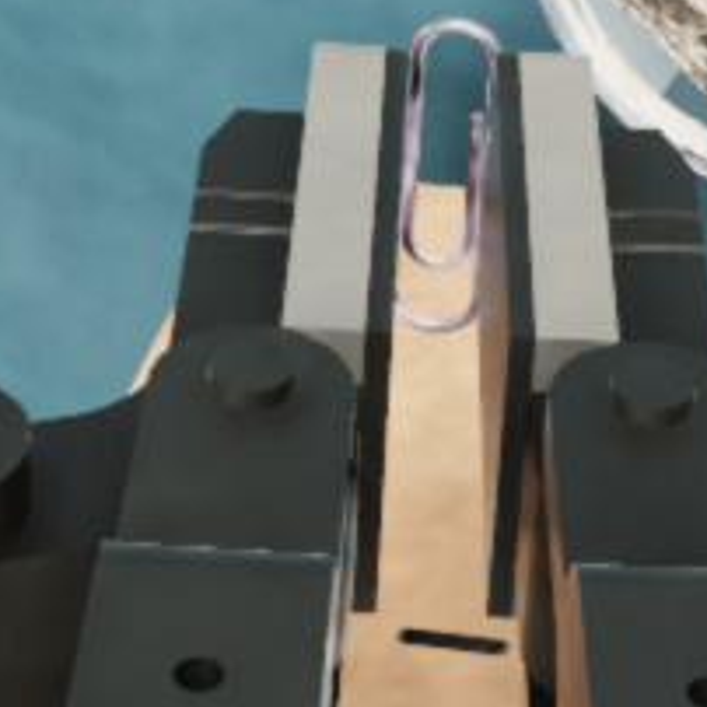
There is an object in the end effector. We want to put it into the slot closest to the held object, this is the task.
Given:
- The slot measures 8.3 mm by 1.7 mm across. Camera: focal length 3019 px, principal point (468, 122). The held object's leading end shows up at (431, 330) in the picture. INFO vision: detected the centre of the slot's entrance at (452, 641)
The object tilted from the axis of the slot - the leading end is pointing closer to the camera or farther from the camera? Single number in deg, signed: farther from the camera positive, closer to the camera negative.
5
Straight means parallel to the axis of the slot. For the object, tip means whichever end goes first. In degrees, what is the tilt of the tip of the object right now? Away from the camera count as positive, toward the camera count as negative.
+5°
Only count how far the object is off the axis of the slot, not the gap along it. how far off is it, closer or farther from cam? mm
farther, 3 mm
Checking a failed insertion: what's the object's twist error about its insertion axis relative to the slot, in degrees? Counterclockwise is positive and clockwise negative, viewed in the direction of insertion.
5°
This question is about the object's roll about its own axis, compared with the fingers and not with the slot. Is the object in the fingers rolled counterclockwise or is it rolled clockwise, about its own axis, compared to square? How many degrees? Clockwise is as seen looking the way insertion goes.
Clockwise, 8°
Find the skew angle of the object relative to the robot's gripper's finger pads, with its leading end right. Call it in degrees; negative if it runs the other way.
0
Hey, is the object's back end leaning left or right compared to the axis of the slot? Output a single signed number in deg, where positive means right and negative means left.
6
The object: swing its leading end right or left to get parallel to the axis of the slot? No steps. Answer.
Right
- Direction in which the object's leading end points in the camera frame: [-0.06, 0.79, 0.61]
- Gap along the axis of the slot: 29 mm
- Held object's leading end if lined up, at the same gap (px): (435, 356)
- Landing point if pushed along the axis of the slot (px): (449, 614)
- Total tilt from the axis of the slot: 7°
